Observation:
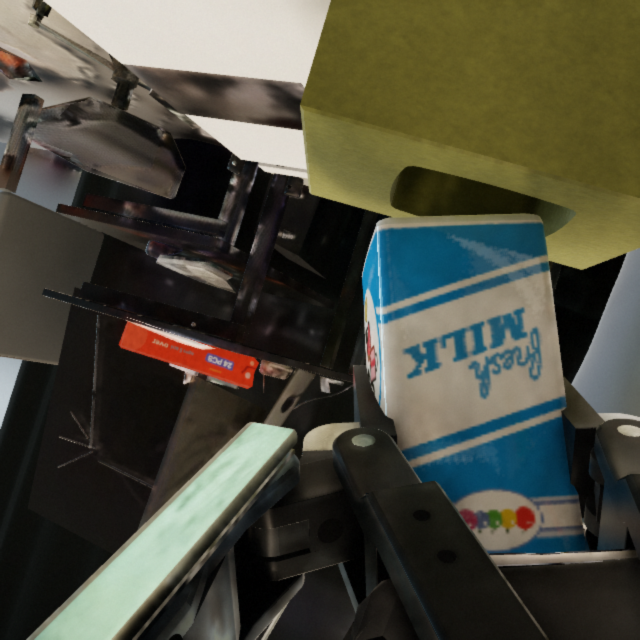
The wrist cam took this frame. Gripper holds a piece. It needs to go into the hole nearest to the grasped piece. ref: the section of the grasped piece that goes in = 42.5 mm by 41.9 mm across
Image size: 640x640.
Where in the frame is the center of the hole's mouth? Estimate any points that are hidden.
x=473, y=209
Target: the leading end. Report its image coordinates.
x=442, y=243
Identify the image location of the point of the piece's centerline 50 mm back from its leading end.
x=461, y=443
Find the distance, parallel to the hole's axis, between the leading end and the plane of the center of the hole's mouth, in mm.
10.4 mm
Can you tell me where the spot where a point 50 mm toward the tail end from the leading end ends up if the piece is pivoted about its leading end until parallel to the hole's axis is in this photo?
x=389, y=435
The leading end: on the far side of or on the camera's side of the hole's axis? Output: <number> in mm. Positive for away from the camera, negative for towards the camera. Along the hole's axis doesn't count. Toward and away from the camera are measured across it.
0.3
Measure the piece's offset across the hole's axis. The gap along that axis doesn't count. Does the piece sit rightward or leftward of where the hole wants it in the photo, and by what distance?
Leftward, 5.0 mm
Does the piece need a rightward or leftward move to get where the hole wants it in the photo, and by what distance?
Rightward, 5.0 mm
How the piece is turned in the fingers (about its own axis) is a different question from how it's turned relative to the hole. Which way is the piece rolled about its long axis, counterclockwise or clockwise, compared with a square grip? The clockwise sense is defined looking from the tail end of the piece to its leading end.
Clockwise
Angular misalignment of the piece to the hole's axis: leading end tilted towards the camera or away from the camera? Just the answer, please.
Away
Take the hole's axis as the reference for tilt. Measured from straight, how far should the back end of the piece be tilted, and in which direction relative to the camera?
8°, away from the camera
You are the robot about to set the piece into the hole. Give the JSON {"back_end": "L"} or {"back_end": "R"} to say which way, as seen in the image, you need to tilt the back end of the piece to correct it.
{"back_end": "L"}
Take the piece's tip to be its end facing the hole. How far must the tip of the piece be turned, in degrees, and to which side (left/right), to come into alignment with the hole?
19 degrees, right
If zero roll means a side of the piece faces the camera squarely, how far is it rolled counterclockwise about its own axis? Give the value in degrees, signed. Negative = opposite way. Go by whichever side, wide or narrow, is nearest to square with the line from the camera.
-13
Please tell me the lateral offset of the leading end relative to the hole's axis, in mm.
5.0 mm
